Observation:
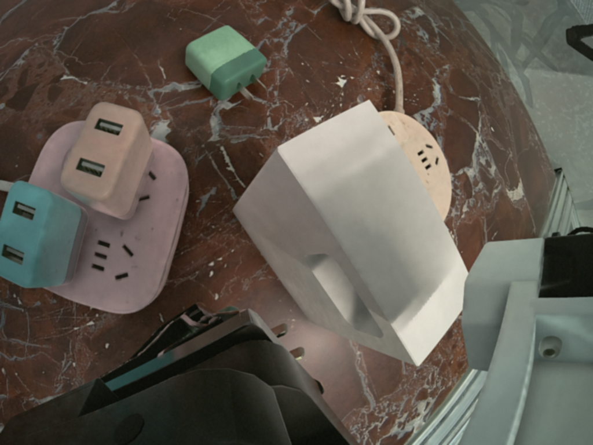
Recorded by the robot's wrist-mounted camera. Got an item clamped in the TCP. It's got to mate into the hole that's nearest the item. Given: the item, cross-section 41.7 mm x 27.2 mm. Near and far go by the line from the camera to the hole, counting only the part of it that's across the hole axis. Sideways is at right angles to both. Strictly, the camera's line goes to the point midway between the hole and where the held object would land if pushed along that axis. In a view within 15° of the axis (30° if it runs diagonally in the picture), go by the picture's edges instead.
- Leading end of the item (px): x=296, y=339
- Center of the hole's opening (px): x=343, y=296
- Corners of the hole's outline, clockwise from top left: x=301, y=255, x=330, y=252, x=388, y=340, x=351, y=328
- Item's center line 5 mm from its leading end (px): x=284, y=344
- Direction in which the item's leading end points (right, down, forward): [0.88, -0.48, -0.07]
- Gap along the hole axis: 25.8 mm
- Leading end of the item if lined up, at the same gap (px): x=294, y=338
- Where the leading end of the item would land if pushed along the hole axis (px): x=345, y=296
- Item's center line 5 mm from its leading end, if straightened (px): x=285, y=348
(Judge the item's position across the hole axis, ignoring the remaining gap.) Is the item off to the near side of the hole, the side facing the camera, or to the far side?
near
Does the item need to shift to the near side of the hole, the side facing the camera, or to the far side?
far
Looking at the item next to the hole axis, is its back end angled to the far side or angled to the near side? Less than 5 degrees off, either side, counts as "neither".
Far side
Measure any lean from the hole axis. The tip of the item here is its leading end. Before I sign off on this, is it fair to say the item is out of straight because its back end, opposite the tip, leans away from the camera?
Yes
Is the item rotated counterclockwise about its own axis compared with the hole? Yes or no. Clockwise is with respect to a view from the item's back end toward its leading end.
No
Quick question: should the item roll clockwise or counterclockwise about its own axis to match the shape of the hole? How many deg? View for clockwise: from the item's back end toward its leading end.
Counterclockwise, 7.5 degrees
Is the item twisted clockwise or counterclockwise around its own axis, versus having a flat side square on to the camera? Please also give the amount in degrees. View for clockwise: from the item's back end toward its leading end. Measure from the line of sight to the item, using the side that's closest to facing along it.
Clockwise, 32.5 degrees
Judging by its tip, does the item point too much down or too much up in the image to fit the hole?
down
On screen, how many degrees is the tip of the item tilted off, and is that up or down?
14.8°, down
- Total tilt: 26.1 degrees
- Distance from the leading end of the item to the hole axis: 2.7 mm
